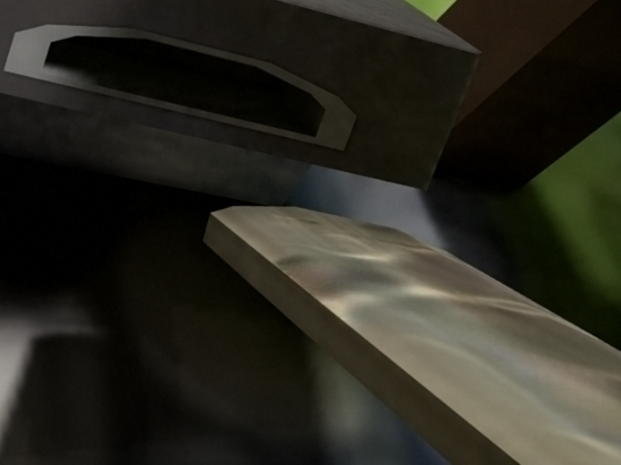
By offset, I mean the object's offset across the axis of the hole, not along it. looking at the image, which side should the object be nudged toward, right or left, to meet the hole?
left

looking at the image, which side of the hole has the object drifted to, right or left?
right

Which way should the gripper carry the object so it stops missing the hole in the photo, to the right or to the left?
It should carry it to the left.

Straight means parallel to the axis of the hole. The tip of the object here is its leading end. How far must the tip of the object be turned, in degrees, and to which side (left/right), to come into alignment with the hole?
4 degrees, right

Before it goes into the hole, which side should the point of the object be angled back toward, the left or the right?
It should be angled back toward the right.

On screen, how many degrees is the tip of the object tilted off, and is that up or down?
11°, down

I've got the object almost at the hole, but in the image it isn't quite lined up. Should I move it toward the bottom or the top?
top
